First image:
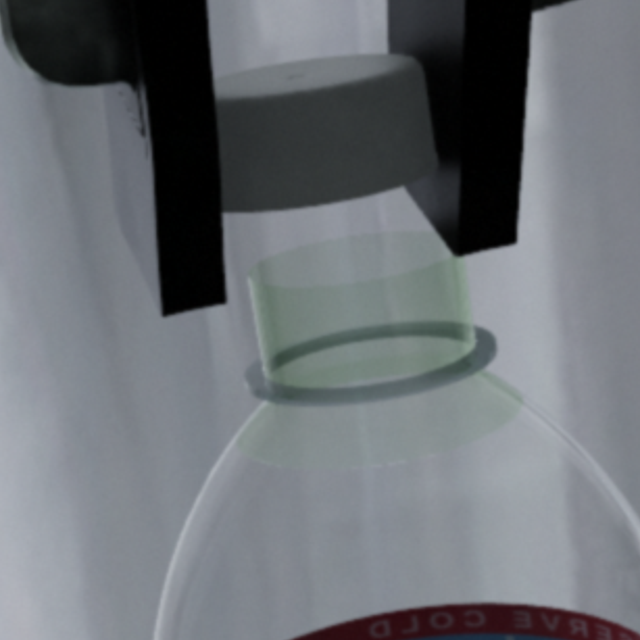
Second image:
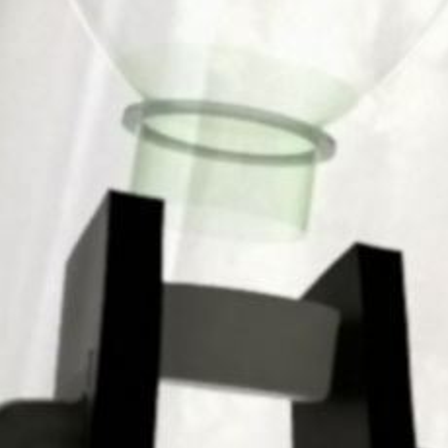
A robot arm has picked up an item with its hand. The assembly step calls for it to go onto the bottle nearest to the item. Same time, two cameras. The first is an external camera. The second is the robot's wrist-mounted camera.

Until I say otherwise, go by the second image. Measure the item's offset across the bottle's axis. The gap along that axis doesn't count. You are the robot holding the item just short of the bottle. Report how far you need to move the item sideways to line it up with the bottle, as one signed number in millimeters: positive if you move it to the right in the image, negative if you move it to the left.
-3.6 mm
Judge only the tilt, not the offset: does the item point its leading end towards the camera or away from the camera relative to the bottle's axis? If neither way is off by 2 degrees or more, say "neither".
neither
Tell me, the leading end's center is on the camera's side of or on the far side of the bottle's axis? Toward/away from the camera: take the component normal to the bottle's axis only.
far side
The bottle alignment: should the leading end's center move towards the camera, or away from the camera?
towards
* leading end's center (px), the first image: [311, 180]
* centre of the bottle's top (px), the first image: [369, 354]
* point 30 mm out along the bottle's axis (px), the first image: [329, 84]
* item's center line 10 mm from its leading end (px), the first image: [297, 87]
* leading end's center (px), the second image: [232, 300]
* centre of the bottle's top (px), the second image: [228, 142]
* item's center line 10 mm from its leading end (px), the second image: [221, 379]
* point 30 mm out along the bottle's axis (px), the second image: [192, 371]
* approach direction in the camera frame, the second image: [0.14, -0.97, 0.19]
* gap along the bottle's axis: 20.4 mm
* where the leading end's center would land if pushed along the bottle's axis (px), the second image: [255, 147]
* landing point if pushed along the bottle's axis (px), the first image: [339, 361]
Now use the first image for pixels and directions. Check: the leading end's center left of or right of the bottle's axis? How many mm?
left, 3.4 mm
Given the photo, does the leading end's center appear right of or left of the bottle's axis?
left
